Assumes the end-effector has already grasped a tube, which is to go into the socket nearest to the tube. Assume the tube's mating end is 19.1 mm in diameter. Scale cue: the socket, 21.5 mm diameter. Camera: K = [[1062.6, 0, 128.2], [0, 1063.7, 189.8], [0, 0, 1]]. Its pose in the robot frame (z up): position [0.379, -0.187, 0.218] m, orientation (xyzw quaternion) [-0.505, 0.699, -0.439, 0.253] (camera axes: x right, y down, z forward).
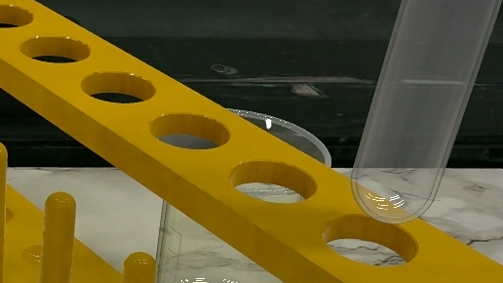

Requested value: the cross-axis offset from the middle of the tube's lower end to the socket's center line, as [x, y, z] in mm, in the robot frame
[-1.1, 3.3, 0.0]

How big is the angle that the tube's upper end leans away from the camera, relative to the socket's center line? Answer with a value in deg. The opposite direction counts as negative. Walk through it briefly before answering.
Bottom at (382, 217)
50 mm back along its center line: (446, 14)
If it were straight, that would be at (431, 13)
The difference has a component of 2.4 px away from the camera
At about 1.46 px/mm, that's 2.4 / 1.46 = 1.6 mm
Its upper end leans asin(1.6 / 50) = 2° that way, so its bottom points towards the camera
Answer: 2

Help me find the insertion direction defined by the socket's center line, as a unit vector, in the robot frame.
[0.00, 0.00, -1.00]

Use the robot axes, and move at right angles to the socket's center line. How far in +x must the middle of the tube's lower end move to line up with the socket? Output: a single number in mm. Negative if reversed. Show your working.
Move right ≈ -1.8 mm, along [-0.63, -0.77, 0.00]
Move away from the camera ≈ -3.0 mm, along [0.77, -0.63, 0.00]
x: -1.8 × -0.63 + -3.0 × 0.77 = -1.2 mm
Answer: -1.2

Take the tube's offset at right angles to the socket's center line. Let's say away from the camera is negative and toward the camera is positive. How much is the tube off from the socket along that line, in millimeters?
-3.0 mm

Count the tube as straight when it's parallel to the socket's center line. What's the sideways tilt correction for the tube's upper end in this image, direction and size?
Left, 3°

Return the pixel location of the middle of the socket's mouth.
(369, 239)

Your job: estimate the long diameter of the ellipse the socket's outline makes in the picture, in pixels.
97 px

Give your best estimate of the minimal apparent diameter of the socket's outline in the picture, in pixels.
47 px

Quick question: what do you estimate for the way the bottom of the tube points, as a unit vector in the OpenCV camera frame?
[-0.16, 0.87, 0.47]

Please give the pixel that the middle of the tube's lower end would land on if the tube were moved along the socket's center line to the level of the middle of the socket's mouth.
(378, 234)
